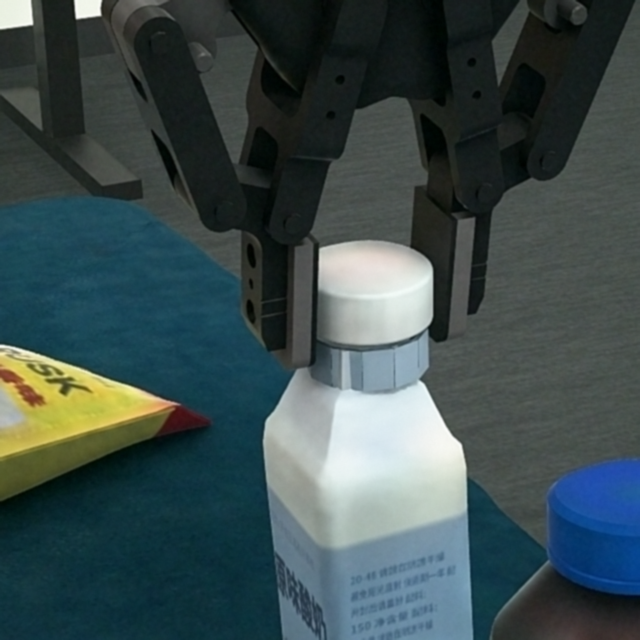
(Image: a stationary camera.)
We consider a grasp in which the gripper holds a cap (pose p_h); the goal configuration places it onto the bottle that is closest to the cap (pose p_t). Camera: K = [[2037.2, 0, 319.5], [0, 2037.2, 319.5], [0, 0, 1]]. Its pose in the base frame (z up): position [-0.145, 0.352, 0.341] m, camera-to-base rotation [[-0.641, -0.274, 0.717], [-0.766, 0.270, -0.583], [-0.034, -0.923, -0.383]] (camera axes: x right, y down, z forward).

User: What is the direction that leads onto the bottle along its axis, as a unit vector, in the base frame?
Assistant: [0.00, 0.00, -1.00]
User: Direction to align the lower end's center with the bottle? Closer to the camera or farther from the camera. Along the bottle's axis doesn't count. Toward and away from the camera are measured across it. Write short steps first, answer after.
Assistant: Lower end at (364, 315), bottle at (365, 327)
Gap along the axis ≈ 2.5 mm
Pushed straight on, it lands at (364, 324)
Its miss has a component of 3.2 px farther from the camera
Scale that way ≈ 1.47 px/mm
Offset = 3.2 / 1.47 = 2.2 mm
Final answer: closer
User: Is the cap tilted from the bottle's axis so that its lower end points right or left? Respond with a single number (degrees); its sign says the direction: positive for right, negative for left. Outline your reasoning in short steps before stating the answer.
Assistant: Lower end at (364, 315)
10 mm back along its center line: (364, 281)
If it were straight, that would be at (363, 280)
The difference has a component of 1.0 px right
At about 3.84 px/mm, that's 1.0 / 3.84 = 0.3 mm
Its top leans asin(0.3 / 10) = 2° that way, so its lower end points left
Final answer: -2
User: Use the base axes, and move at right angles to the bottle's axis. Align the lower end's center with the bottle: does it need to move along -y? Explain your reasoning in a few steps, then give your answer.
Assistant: Move right ≈ 0.3 mm, along [-0.65, -0.76, 0.00]
Move farther from the camera ≈ -2.2 mm, along [0.76, -0.65, 0.00]
y: 0.3 × -0.76 + -2.2 × -0.65 = 1.2 mm
Final answer: no
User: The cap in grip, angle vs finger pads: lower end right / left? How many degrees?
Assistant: 1° right
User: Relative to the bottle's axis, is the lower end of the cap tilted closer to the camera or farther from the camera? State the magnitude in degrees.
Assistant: 3° farther
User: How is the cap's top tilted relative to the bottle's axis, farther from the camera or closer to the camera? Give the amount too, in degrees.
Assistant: 3° closer
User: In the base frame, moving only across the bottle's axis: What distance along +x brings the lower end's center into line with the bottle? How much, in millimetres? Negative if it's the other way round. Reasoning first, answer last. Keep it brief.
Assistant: Move right ≈ 0.3 mm, along [-0.65, -0.76, 0.00]
Move farther from the camera ≈ -2.2 mm, along [0.76, -0.65, 0.00]
x: 0.3 × -0.65 + -2.2 × 0.76 = -1.9 mm
Final answer: -1.9
